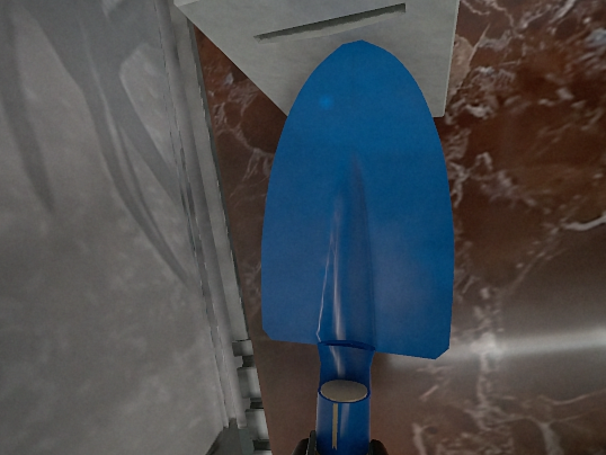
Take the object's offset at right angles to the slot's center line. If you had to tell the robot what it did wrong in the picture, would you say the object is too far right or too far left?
I'd say it's too far right.

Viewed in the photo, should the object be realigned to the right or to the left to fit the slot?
Left

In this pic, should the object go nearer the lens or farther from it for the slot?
Nearer

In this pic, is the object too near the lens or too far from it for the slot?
Too far

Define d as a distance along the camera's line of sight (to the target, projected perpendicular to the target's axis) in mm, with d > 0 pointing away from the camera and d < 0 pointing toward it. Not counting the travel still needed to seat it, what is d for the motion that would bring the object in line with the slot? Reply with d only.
-2.9

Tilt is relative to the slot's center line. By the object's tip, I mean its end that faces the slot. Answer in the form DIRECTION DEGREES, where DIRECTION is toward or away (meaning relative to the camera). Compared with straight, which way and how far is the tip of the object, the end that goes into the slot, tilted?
away 2

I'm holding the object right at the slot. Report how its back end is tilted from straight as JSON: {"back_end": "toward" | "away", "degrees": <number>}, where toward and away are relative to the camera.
{"back_end": "toward", "degrees": 2}
